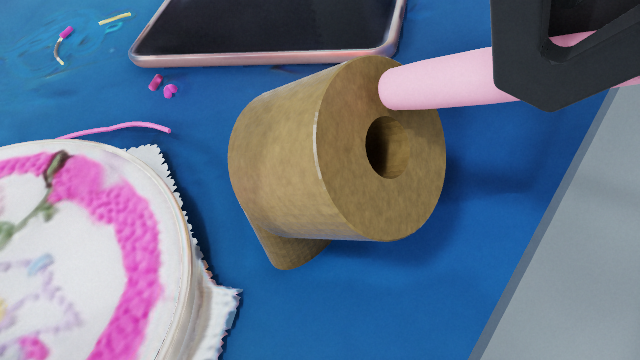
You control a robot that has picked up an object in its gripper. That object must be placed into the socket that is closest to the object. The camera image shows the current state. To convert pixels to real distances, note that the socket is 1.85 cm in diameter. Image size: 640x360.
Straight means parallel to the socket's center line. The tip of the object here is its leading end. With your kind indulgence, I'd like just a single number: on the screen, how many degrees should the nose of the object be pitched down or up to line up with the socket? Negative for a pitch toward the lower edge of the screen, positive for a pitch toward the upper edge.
-6°
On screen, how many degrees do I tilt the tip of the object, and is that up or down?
6°, down
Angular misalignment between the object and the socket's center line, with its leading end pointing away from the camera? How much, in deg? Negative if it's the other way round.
-5
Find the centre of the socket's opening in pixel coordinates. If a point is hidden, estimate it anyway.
(388, 147)
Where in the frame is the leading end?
(389, 90)
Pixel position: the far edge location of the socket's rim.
(408, 141)
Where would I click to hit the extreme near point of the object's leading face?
(377, 92)
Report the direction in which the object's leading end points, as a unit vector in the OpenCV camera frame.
[-0.70, -0.02, 0.71]
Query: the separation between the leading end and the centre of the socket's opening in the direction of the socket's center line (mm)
4 mm
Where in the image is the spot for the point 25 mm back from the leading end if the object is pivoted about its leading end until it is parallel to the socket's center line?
(463, 68)
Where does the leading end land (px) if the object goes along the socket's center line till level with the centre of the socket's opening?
(380, 92)
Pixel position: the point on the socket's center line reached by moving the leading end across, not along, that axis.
(397, 145)
